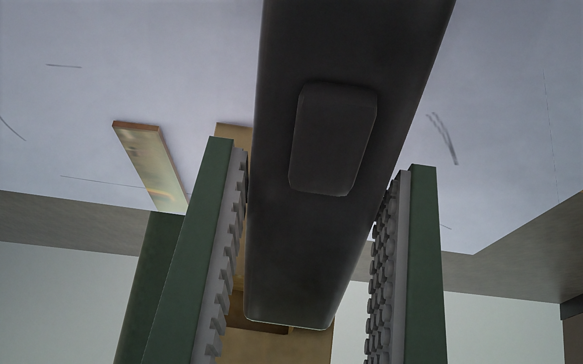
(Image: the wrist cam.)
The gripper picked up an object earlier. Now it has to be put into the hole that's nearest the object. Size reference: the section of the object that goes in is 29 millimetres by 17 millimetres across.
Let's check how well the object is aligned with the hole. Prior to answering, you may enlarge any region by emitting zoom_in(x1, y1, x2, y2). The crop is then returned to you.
zoom_in(160, 94, 430, 364)
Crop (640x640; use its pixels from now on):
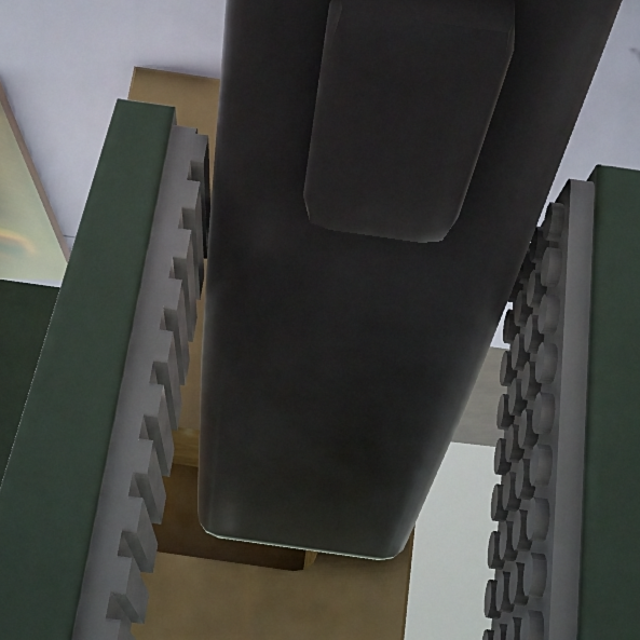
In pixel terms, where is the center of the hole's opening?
(220, 495)
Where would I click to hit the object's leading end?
(305, 494)
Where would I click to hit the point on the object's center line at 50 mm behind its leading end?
(340, 329)
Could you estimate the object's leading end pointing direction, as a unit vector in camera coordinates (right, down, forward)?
[-0.08, 0.55, 0.83]
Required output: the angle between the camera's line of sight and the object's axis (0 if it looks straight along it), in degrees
21 degrees
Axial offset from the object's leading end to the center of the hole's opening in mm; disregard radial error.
Hard to tell from nearly end-on: roughly 0 to 16 mm. A side view would settle it.
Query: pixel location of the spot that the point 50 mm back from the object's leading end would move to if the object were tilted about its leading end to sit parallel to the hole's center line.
(337, 423)
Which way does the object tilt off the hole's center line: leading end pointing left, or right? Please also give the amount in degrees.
left, 1 degree
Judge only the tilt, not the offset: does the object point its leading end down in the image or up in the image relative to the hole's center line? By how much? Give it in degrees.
down, 12 degrees
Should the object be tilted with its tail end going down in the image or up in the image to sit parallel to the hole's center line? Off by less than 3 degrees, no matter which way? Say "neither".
down
